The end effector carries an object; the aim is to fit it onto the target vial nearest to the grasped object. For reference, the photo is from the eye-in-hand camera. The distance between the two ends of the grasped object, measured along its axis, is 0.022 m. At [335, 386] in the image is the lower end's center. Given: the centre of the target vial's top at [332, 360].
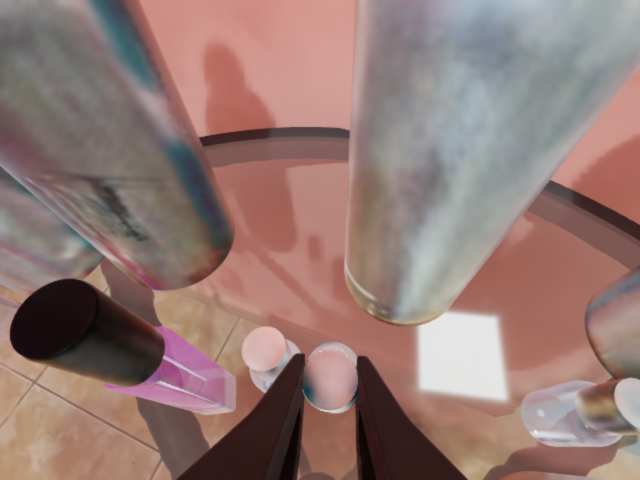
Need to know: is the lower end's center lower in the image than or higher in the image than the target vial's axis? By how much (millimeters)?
10.6 mm lower
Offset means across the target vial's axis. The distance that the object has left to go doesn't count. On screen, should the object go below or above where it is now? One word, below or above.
above
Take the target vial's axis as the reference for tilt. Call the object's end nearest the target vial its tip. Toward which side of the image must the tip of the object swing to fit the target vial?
Left
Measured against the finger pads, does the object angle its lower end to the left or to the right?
right
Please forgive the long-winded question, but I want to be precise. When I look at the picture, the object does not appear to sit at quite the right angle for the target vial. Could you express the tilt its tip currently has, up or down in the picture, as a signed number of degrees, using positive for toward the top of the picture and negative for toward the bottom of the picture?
+3°
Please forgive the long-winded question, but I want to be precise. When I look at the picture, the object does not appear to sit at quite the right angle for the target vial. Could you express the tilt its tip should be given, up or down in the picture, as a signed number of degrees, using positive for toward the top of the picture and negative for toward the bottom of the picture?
-3°
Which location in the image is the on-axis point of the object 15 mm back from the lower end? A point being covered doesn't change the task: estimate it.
[331, 381]
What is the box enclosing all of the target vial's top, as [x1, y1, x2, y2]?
[316, 344, 348, 377]
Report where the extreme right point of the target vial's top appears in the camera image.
[348, 360]
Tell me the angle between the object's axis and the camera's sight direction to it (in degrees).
6
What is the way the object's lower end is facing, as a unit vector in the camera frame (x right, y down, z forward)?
[0.11, 0.46, 0.88]
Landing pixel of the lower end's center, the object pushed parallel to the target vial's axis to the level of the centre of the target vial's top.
[335, 390]
